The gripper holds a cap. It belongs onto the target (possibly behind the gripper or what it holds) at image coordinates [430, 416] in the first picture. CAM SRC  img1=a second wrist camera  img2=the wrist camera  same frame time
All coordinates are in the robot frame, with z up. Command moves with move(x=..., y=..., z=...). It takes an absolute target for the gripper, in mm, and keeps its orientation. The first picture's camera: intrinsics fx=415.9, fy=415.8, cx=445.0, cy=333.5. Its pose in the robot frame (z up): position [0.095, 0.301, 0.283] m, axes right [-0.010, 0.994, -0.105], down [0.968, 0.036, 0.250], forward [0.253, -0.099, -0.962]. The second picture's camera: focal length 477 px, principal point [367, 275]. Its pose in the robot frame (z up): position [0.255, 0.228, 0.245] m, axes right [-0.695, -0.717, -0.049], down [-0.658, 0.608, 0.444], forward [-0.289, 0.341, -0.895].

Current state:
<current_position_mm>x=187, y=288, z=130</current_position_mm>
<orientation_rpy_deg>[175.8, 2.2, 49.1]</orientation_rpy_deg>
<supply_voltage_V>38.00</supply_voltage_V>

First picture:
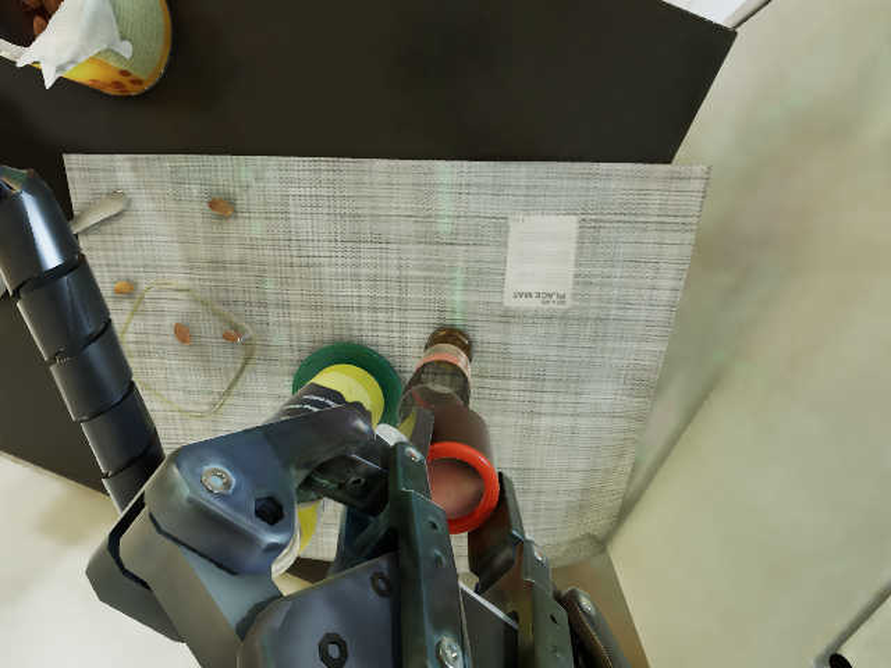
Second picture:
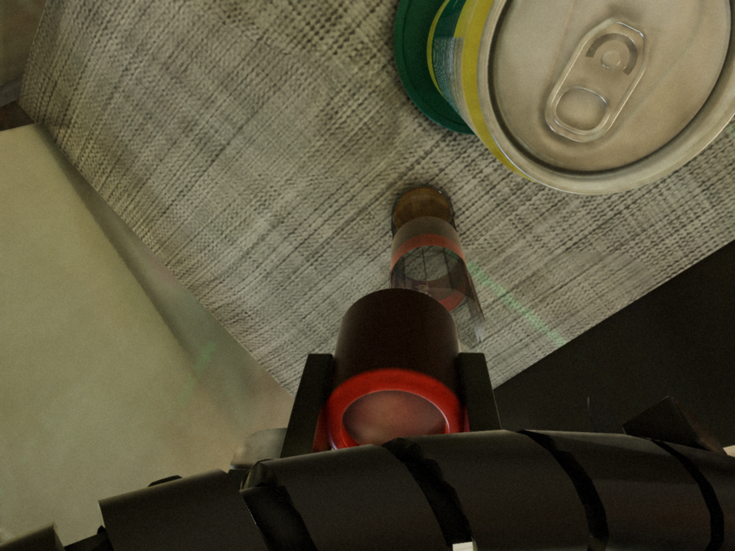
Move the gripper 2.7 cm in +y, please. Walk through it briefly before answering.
Now at x=187, y=288, z=130
Move by x=0, y=27, z=0
x: 187 + 0 = 187
y: 288 + 27 = 315
z: 130 + 0 = 130
Answer: move(x=187, y=315, z=130)
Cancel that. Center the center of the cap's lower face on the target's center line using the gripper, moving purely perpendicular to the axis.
move(x=177, y=279, z=130)
